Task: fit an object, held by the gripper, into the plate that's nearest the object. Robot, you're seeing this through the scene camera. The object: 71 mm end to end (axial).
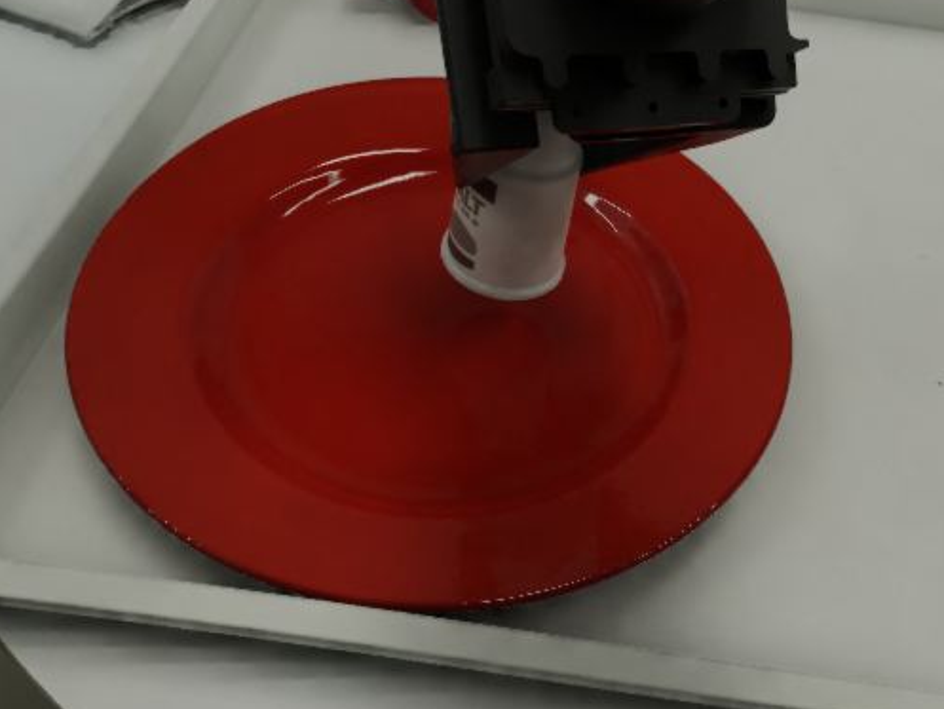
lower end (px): (503, 257)
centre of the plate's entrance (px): (452, 295)
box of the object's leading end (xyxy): [440, 218, 563, 300]
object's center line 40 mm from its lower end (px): (521, 164)
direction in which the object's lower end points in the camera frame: [-0.20, 0.62, 0.76]
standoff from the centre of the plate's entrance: 8.8 mm
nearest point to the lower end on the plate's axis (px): (452, 277)
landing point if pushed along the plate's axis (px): (502, 275)
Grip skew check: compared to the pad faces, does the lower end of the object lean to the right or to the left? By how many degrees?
left, 0.7°
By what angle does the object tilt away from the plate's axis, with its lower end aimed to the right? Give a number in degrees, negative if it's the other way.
-6.5
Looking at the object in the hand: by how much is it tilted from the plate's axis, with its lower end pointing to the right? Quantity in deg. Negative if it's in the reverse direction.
-6.5
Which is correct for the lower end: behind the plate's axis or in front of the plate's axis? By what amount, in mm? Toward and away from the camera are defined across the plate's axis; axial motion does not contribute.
behind, 11.1 mm
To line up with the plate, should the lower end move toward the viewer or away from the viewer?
toward
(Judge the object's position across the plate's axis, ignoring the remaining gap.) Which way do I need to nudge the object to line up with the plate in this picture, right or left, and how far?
Left, 18.2 mm
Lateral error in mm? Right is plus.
18.2 mm
